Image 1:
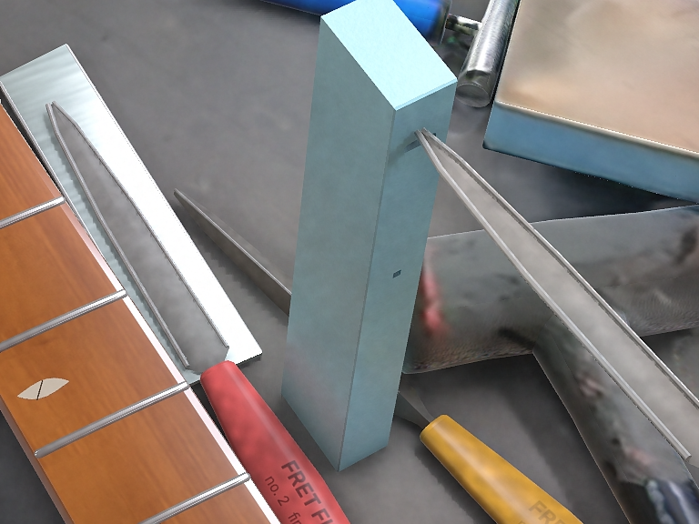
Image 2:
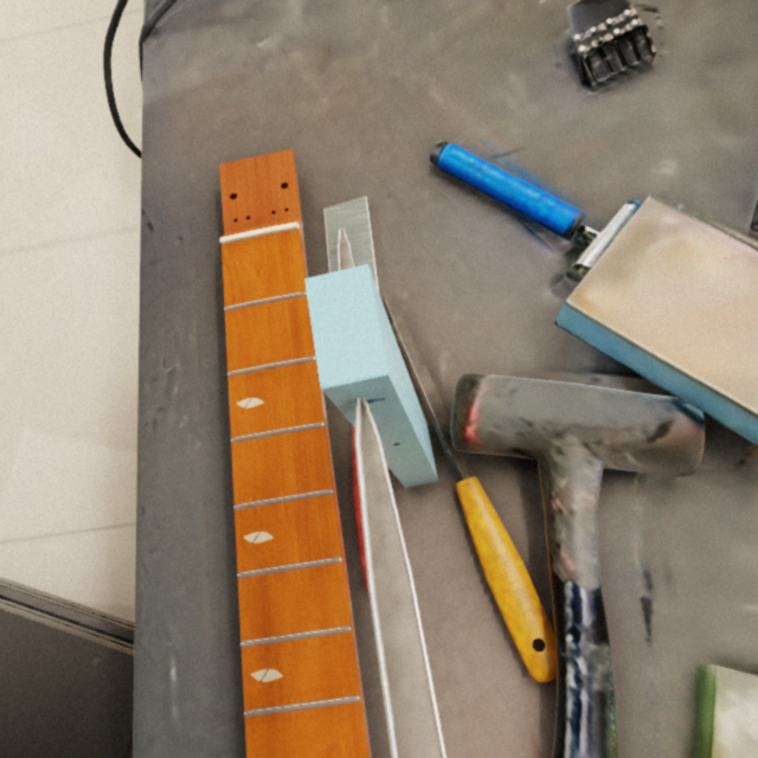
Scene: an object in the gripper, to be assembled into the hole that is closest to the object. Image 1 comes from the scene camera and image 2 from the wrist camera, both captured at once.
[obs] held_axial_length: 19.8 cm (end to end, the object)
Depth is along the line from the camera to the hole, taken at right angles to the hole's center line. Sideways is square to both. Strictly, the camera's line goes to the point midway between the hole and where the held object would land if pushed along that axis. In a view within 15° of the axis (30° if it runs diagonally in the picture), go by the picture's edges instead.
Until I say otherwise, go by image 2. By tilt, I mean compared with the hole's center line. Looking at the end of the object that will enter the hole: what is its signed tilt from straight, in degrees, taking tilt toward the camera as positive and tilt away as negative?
-6°
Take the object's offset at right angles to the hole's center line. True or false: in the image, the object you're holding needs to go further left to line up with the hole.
False
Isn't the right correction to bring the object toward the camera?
No
